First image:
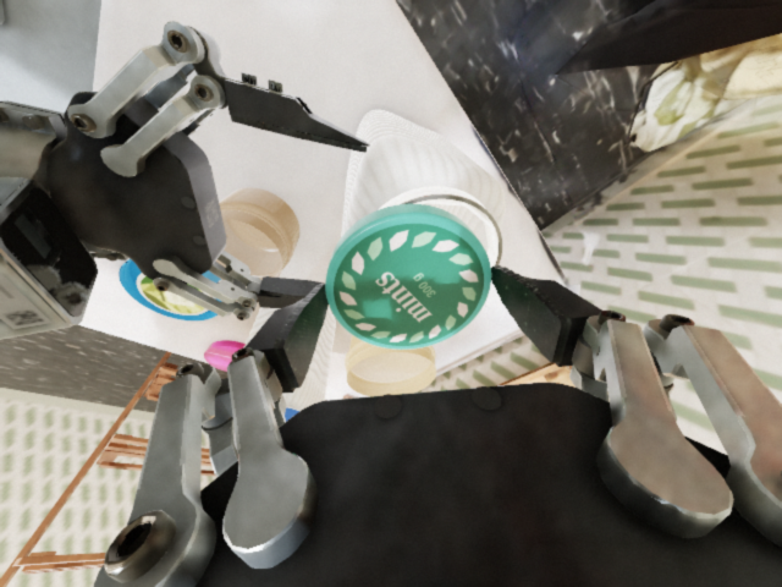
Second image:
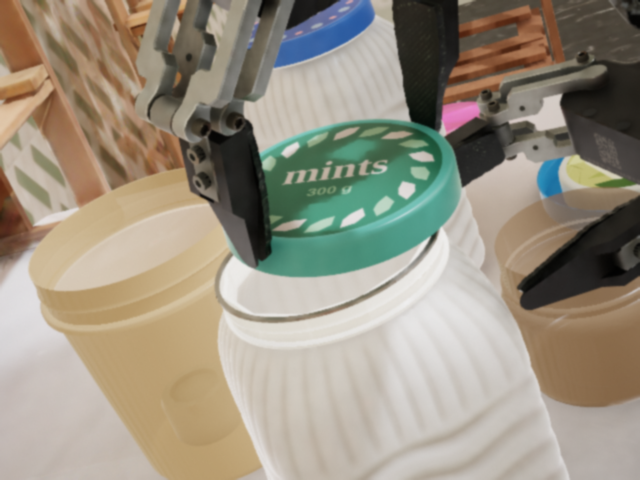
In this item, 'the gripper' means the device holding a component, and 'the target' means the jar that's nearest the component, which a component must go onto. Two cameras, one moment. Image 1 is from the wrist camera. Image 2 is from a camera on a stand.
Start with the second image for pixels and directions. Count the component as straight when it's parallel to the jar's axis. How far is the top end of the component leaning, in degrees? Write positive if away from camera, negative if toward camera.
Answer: -4°

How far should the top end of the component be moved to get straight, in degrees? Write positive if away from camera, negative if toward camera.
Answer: +4°

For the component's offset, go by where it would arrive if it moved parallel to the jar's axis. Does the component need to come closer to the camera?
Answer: Yes.

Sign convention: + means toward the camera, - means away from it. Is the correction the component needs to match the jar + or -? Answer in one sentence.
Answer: The correction is +.

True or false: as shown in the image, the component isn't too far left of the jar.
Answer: True

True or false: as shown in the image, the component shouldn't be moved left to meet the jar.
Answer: False

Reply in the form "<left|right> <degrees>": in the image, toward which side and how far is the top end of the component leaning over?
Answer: right 5
